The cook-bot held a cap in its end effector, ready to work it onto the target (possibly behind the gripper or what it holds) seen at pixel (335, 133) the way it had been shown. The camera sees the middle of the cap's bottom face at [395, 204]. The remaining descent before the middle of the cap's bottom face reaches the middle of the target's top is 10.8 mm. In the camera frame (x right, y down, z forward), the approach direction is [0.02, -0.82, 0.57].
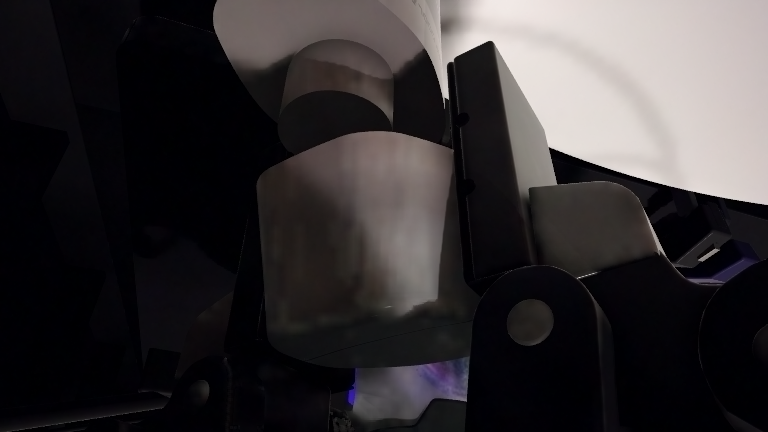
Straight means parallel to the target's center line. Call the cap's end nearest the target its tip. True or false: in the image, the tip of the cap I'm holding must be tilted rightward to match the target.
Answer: True

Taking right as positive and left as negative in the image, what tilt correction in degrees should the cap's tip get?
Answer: 10°
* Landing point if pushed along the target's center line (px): [396, 150]

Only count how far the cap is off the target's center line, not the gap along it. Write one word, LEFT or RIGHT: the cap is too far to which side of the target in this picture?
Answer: RIGHT

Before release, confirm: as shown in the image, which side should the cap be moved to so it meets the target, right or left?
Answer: Left
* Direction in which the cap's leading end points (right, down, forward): [-0.14, -0.91, 0.38]
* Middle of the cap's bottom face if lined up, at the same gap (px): [330, 188]
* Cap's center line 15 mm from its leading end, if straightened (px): [394, 294]

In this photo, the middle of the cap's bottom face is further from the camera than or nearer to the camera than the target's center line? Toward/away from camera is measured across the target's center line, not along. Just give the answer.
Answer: Further

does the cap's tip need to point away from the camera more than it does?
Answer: yes

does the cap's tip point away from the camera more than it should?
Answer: no
